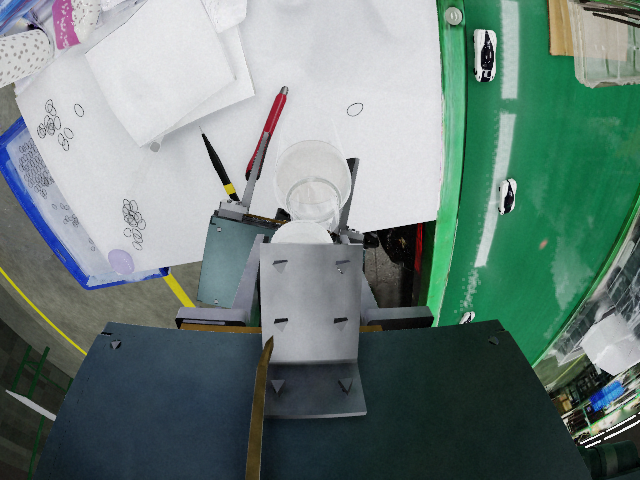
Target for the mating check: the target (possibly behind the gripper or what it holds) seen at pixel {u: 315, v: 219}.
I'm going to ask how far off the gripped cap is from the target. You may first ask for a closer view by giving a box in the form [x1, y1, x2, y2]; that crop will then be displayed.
[240, 180, 380, 320]
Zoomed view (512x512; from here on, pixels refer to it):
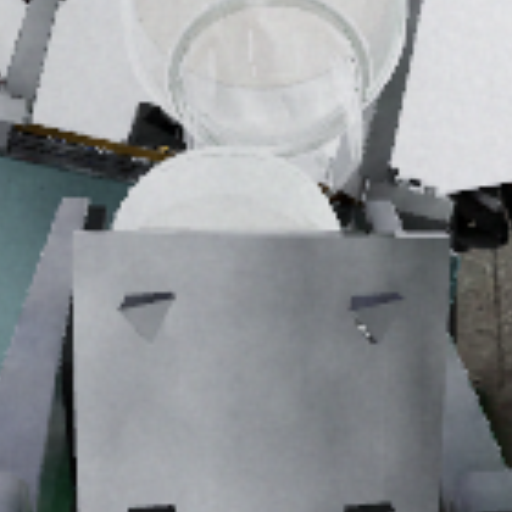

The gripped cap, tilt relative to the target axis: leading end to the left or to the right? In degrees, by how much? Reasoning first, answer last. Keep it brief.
Leading end at (225, 250)
10 mm back along its center line: (226, 281)
If it were straight, that would be at (226, 292)
The difference has a component of 1.0 px to the right
At about 6.32 px/mm, that's 1.0 / 6.32 = 0.2 mm
Its back end leans asin(0.2 / 10) = 1° that way, so its leading end points to the left
Answer: Left, 1°

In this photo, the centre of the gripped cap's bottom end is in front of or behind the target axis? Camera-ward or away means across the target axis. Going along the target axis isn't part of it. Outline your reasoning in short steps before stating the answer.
Leading end at (225, 250), target at (274, 145)
Gap along the axis ≈ 25.9 mm
Pushed straight on, it lands at (223, 155)
Its miss has a component of 7.8 px away from the viewer
Scale that way ≈ 4.36 px/mm
Offset = 7.8 / 4.36 = 1.8 mm
Answer: Behind

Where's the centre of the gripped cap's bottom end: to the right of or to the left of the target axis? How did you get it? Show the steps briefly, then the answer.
Leading end at (225, 250), target at (274, 145)
Gap along the axis ≈ 25.9 mm
Pushed straight on, it lands at (223, 155)
Its miss has a component of 50.7 px to the left
Scale that way ≈ 5.46 px/mm
Offset = 50.7 / 5.46 = 9.3 mm
Answer: Left

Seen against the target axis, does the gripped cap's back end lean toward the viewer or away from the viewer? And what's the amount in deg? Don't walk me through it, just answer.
Toward, 13°

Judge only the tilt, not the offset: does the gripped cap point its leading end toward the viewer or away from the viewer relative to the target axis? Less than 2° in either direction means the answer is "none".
Away
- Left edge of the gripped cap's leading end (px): (110, 256)
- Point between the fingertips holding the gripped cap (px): (225, 266)
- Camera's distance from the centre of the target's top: 19.9 cm
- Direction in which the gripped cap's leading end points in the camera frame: [-0.07, -0.46, 0.89]
